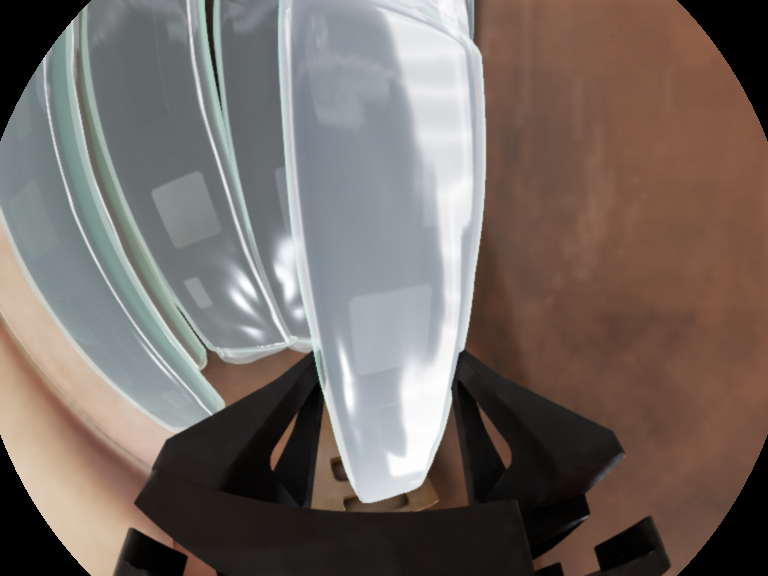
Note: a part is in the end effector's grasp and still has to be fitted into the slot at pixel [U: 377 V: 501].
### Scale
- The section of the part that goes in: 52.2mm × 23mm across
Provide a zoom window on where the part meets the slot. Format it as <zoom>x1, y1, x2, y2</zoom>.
<zoom>270, 276, 570, 576</zoom>
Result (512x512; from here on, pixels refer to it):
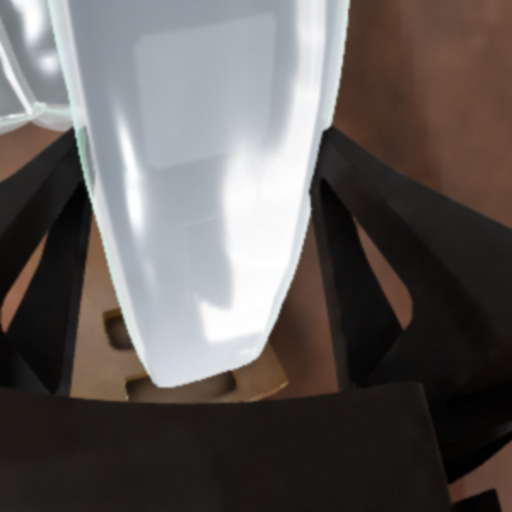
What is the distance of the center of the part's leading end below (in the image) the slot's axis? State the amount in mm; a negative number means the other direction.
-11
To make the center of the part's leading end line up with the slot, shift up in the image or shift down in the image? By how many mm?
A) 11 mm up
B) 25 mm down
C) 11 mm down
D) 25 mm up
C
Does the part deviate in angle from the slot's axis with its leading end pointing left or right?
right
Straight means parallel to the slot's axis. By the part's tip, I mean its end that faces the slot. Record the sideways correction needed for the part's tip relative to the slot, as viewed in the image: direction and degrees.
Left, 4°
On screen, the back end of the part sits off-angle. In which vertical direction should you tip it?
Down
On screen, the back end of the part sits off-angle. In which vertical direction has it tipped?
Up
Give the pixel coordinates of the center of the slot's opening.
(182, 385)
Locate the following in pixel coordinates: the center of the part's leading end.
(203, 356)
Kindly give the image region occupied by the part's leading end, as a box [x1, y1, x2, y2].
[144, 322, 260, 388]
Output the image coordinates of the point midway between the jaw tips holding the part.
(201, 141)
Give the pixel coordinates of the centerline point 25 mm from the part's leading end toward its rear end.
(203, 336)
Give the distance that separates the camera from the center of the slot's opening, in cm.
24.7 cm
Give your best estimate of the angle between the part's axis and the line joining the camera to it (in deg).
21°
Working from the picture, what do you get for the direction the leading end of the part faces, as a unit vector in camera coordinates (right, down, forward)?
[0.02, 0.87, 0.49]
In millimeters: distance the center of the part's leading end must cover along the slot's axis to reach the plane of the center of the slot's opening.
Hard to tell when looking along the axis: about 0 to 26 mm. A look from the side would settle it.
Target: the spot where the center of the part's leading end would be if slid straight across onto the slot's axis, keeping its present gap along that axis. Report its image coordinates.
(183, 379)
